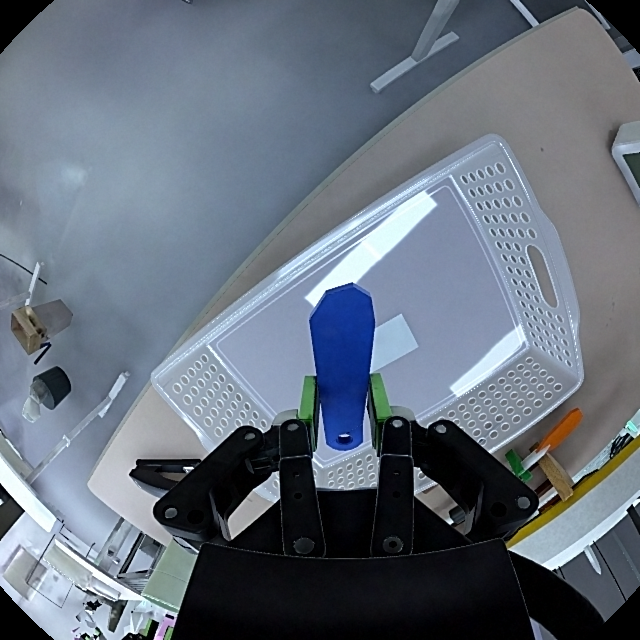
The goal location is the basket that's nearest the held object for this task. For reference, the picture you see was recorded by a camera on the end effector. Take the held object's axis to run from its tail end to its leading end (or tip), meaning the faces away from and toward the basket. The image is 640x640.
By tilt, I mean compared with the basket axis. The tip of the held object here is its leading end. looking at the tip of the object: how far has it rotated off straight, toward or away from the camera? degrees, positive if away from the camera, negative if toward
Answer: -7°
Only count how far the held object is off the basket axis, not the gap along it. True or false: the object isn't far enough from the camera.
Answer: True
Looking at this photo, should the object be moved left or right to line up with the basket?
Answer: It should be moved right.
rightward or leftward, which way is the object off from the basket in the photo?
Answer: leftward
